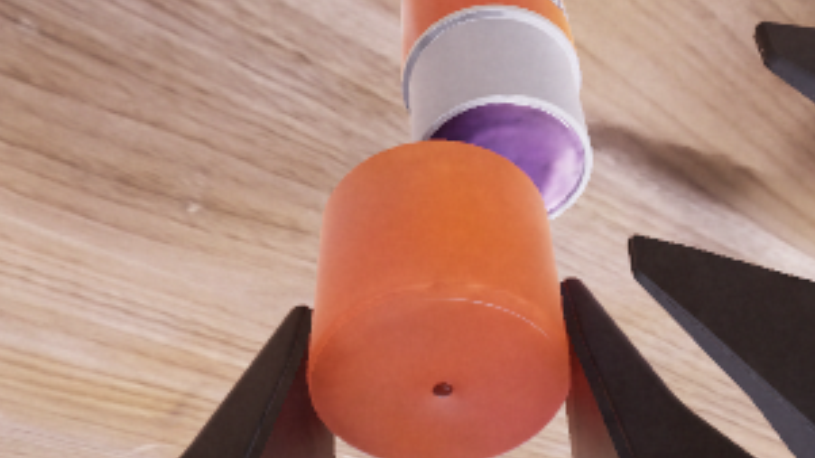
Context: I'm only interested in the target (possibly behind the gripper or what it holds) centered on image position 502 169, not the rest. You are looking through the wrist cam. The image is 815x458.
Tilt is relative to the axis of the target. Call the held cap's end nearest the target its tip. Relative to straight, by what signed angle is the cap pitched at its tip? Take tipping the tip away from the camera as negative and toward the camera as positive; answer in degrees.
-6°
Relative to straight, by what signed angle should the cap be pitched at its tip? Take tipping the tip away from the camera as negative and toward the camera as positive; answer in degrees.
+6°
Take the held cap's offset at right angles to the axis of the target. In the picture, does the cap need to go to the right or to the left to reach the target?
It needs to go to the right.
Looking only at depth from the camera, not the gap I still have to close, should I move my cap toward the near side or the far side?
Toward the far side.
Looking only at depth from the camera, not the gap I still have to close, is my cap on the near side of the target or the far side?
It's on the near side.
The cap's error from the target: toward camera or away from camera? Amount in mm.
Toward camera, 4.1 mm.
